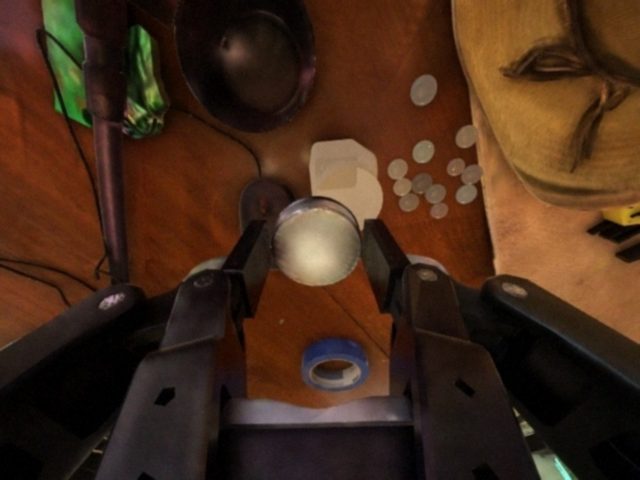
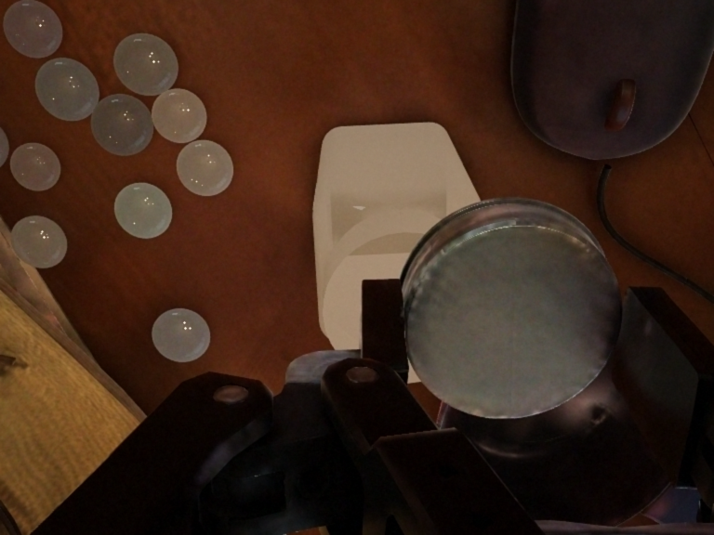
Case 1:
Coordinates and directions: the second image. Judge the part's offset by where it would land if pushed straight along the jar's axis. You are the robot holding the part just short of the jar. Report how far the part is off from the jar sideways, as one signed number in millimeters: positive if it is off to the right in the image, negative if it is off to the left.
+20.7 mm

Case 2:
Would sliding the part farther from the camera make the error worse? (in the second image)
No
